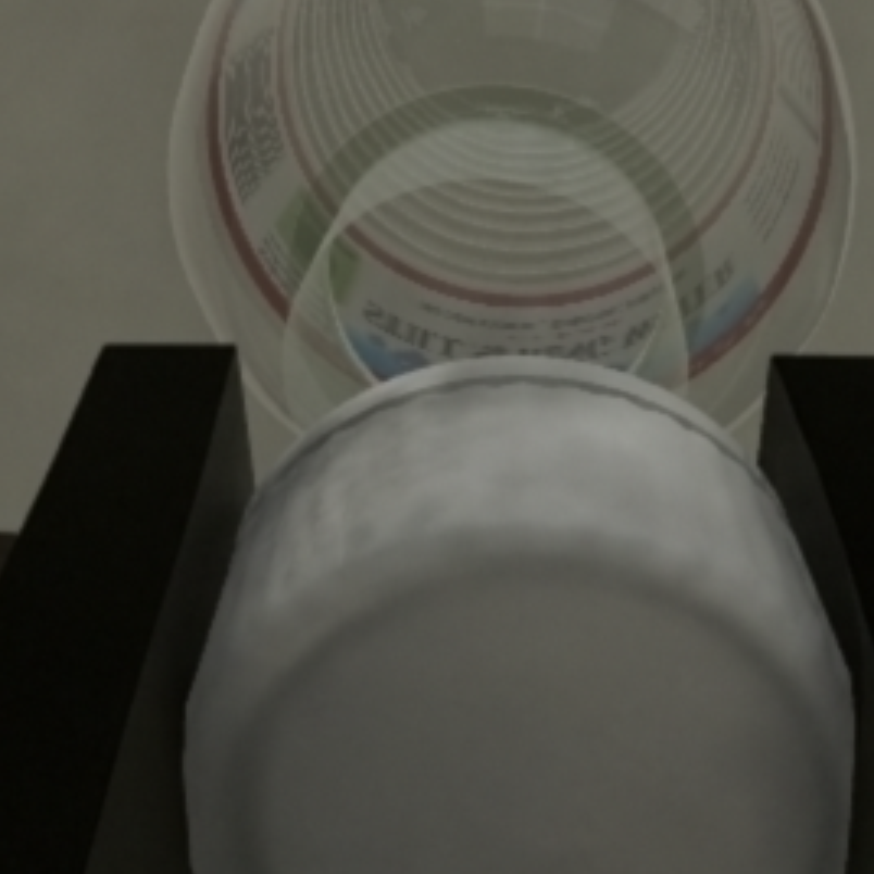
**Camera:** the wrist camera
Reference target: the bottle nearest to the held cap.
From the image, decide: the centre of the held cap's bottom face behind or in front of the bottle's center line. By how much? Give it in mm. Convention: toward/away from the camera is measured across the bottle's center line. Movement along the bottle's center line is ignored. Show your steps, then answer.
Leading end at [512, 609], bottle at [493, 293]
Gap along the axis ≈ 29.0 mm
Pushed straight on, it lands at [525, 372]
Its miss has a component of 74.8 px away from the viewer
Scale that way ≈ 13.08 px/mm
Offset = 74.8 / 13.08 = 5.7 mm
So: behind, 5.7 mm

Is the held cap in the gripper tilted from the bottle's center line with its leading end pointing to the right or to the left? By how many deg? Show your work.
Leading end at [512, 609]
10 mm back along its center line: [516, 746]
If it were straight, that would be at [504, 745]
The difference has a component of 12.4 px to the right
At about 23.34 px/mm, that's 12.4 / 23.34 = 0.5 mm
Its rear end leans asin(0.5 / 10) = 3° that way, so its leading end points to the left
So: left, 3 degrees

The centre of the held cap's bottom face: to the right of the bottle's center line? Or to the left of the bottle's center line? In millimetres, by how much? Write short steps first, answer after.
Leading end at [512, 609], bottle at [493, 293]
Gap along the axis ≈ 29.0 mm
Pushed straight on, it lands at [525, 372]
Its miss has a component of 38.5 px to the right
Scale that way ≈ 14.15 px/mm
Offset = 38.5 / 14.15 = 2.7 mm
So: right, 2.7 mm

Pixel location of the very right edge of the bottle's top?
[707, 313]

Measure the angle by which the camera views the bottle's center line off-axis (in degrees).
21 degrees

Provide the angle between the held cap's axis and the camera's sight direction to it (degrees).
35 degrees

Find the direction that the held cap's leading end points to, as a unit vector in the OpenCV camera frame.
[0.02, -0.31, 0.95]
